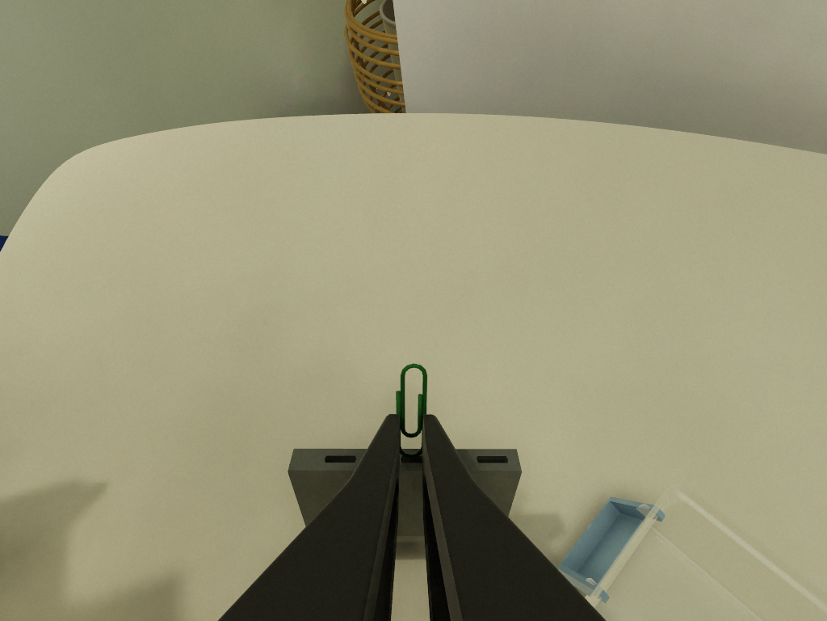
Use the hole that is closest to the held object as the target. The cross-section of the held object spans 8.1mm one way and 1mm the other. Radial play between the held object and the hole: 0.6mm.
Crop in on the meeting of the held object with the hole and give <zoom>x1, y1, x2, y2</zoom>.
<zoom>310, 320, 500, 510</zoom>
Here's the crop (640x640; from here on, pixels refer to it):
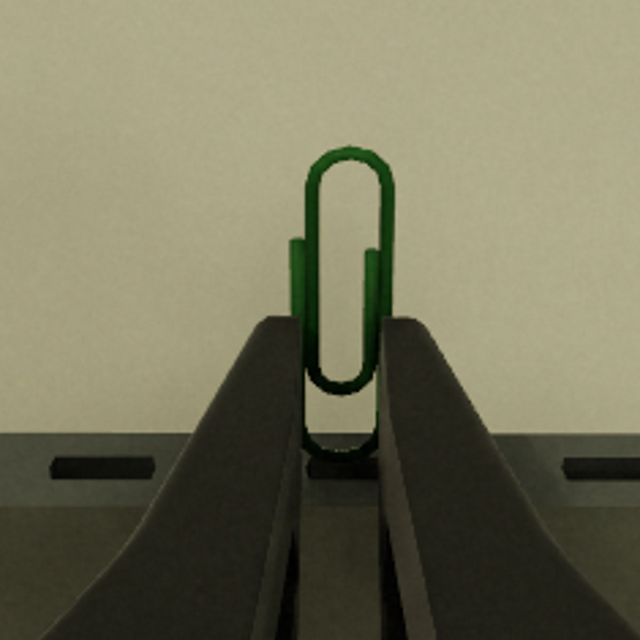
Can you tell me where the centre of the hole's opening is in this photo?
x=358, y=468
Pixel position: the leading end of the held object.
x=340, y=464
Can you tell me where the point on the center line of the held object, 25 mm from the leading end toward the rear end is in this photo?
x=342, y=196
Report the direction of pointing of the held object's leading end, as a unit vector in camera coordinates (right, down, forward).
[-0.01, 0.94, 0.34]
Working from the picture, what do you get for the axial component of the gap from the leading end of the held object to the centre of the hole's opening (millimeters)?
7 mm
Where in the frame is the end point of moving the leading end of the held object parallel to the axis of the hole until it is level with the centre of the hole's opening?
x=340, y=513
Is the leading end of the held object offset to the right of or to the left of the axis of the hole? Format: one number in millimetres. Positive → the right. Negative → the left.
-2
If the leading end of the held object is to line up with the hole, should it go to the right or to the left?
Right
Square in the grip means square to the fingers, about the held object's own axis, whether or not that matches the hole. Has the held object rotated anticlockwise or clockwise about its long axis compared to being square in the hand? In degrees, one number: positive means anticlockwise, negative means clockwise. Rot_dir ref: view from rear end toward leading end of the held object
1
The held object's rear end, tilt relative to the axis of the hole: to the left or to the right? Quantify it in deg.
0°
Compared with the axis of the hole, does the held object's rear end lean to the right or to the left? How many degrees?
0°
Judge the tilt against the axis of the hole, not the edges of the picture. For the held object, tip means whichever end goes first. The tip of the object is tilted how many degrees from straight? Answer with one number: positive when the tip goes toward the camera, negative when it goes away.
+18°
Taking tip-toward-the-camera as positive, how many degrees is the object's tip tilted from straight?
18 degrees
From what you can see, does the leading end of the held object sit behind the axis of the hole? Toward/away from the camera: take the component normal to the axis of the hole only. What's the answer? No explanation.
No
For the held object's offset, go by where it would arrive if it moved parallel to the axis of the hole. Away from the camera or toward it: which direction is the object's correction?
Away from the camera.
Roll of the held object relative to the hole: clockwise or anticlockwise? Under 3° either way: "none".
none
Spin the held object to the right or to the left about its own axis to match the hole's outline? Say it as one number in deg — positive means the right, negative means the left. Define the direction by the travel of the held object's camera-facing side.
-1
